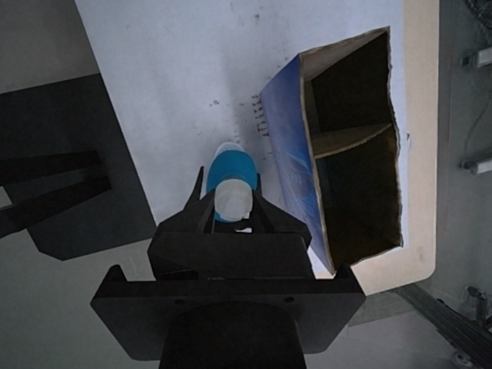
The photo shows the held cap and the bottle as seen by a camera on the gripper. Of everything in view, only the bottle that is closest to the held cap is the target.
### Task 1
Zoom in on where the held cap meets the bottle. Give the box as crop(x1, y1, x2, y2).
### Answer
crop(190, 130, 290, 230)
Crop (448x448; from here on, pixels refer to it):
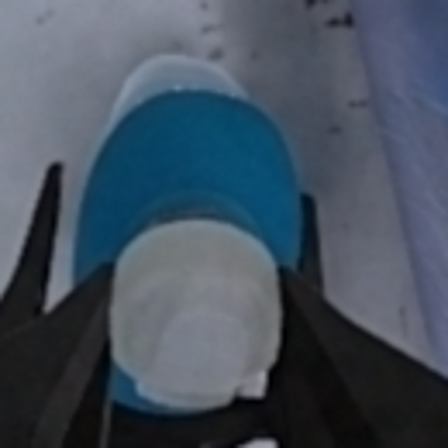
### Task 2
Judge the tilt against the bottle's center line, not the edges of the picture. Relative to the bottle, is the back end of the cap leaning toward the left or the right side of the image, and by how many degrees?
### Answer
Toward the left side, 8 degrees
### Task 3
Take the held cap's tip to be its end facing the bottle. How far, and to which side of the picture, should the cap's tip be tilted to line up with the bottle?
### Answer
8° to the left
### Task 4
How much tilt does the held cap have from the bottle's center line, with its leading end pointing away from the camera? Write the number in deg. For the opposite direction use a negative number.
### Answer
-26
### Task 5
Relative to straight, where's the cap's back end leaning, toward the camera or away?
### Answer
It's leaning away from the camera.
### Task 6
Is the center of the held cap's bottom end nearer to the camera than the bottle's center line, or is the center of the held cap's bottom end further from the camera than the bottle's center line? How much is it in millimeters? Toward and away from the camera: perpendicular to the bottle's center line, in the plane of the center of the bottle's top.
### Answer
Nearer, 0.4 mm
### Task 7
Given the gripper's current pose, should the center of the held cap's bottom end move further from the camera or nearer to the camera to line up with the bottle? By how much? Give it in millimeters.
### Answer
Further, 0.4 mm
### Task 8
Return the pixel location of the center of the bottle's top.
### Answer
(194, 276)
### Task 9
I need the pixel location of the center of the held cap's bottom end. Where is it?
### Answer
(196, 284)
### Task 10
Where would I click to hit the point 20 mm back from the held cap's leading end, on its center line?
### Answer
(195, 361)
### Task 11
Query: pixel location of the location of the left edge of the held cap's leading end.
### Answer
(115, 293)
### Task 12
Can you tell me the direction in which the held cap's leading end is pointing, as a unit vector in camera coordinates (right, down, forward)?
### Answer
[-0.04, -0.64, 0.77]
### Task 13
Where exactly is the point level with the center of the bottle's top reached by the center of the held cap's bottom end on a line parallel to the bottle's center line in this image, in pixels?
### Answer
(194, 274)
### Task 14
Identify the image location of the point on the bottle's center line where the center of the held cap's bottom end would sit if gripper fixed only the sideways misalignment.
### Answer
(196, 286)
